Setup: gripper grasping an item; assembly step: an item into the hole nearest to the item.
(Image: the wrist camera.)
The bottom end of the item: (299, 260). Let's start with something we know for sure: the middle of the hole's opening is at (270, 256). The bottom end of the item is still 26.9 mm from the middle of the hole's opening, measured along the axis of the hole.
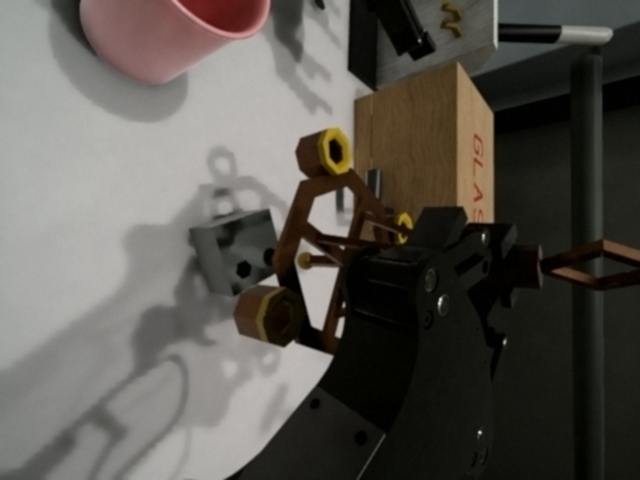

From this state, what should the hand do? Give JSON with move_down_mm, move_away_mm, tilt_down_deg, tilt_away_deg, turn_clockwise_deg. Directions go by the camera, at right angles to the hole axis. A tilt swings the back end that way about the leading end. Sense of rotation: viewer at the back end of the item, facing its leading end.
{"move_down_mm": -1.5, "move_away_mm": -3.2, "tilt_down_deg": 1, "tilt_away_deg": -1, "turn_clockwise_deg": 0}

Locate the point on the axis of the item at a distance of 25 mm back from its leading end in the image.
(328, 261)

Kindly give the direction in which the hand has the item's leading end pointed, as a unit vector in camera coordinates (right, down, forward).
[-0.76, 0.03, 0.65]

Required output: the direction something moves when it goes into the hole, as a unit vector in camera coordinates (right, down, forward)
[-0.75, 0.01, 0.66]

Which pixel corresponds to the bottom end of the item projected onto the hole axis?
(296, 258)

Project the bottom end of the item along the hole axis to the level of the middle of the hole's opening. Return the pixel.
(273, 259)

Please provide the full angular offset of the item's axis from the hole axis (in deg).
1
